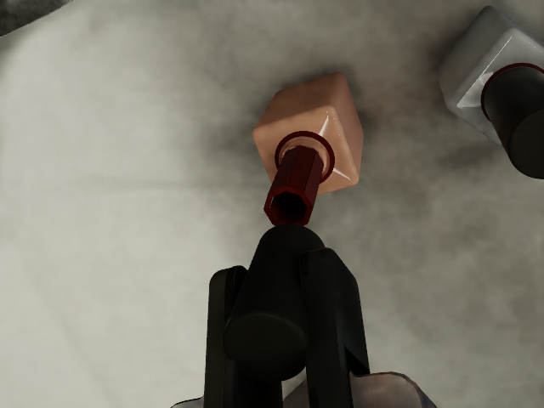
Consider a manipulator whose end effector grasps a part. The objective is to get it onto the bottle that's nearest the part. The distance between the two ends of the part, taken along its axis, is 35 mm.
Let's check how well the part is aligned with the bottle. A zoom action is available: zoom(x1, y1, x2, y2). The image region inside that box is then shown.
zoom(130, 130, 390, 390)
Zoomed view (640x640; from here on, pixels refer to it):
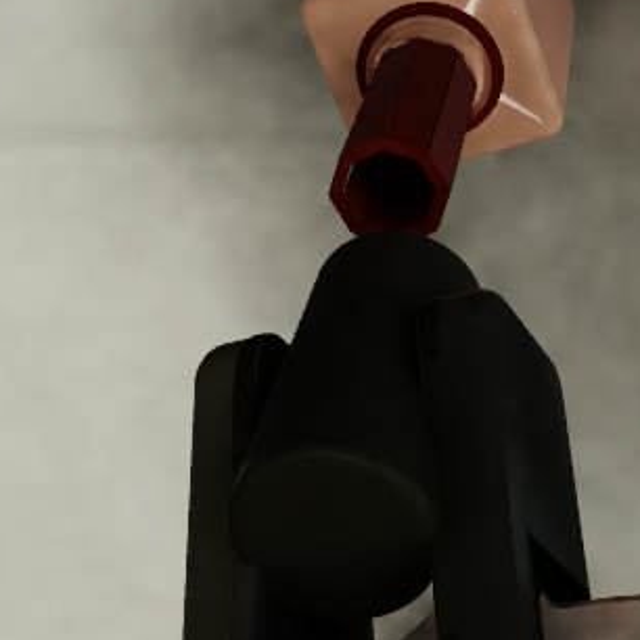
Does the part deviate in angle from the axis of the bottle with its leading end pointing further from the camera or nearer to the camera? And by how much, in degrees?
1° further
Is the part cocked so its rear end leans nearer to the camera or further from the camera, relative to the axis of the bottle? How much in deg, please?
1° nearer
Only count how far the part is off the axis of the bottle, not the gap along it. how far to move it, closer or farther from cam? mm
closer, 5.9 mm
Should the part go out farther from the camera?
No
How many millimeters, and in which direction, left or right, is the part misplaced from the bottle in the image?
4.2 mm, right
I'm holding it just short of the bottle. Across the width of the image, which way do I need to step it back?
To the left.
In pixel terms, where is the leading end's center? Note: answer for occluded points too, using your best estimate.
(398, 304)
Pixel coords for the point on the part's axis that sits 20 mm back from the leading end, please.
(364, 425)
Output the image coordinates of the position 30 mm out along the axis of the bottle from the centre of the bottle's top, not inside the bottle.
(334, 356)
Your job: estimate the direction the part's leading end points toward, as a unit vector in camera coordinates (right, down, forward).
[0.18, -0.44, 0.88]
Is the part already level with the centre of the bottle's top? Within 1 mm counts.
No
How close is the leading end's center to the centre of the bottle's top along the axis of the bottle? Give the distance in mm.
10.5 mm
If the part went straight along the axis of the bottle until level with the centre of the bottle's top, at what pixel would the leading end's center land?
(413, 252)
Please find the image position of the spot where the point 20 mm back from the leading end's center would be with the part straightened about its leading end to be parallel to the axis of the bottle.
(364, 428)
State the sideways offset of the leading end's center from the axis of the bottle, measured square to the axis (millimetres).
7.2
